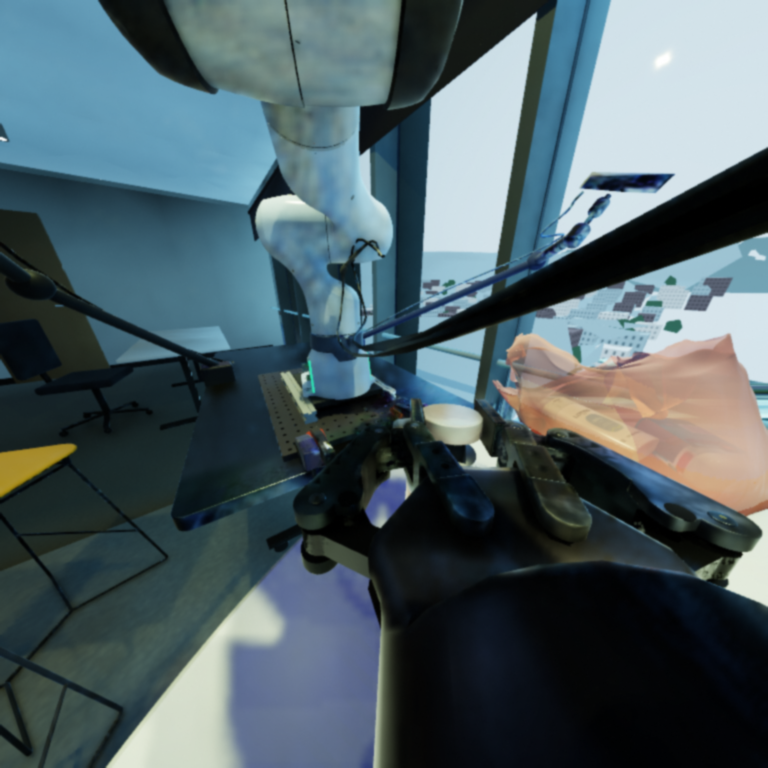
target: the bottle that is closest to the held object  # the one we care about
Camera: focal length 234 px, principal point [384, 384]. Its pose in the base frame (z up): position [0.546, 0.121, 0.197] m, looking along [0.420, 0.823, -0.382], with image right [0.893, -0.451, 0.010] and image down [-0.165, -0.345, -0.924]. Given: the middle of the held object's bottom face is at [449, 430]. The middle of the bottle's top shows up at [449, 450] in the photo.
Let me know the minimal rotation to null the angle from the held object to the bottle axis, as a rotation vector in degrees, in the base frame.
[7, -3, 0]
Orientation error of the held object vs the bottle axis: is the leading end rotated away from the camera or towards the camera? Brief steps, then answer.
If it were straight, the held object would be seen about 58° from end-on
It's seen about 65° from end-on
Its top leans 65 - 58 = 7° away from the camera, so its leading end points towards the camera
Answer: Towards
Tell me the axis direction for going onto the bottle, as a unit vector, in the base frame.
[0.00, 0.00, -1.00]
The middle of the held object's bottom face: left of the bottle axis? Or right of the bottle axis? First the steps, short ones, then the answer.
Leading end at [449, 430], bottle at [449, 450]
Gap along the axis ≈ 15.5 mm
Pushed straight on, it lands at [446, 449]
Its miss has a component of 3.1 px left
Scale that way ≈ 1.52 px/mm
Offset = 3.1 / 1.52 = 2.0 mm
Answer: Left
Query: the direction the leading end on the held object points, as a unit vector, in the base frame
[-0.05, -0.13, -0.99]
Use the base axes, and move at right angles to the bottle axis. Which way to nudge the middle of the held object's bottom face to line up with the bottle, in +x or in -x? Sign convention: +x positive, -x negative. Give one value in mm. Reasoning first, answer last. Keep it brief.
Move right ≈ 2.0 mm, along [0.70, -0.72, 0.00]
Move away from the camera ≈ -0.3 mm, along [0.72, 0.70, 0.00]
x: 2.0 × 0.7 + -0.3 × 0.72 = 1.2 mm
Answer: 1.2
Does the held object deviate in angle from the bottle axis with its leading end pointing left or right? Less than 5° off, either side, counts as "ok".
ok
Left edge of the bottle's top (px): [424, 445]
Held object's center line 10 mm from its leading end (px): [450, 416]
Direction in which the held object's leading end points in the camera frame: [0.00, 0.97, 0.25]
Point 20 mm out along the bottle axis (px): [453, 425]
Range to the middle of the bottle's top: 17.3 cm
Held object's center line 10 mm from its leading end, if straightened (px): [451, 417]
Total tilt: 8°
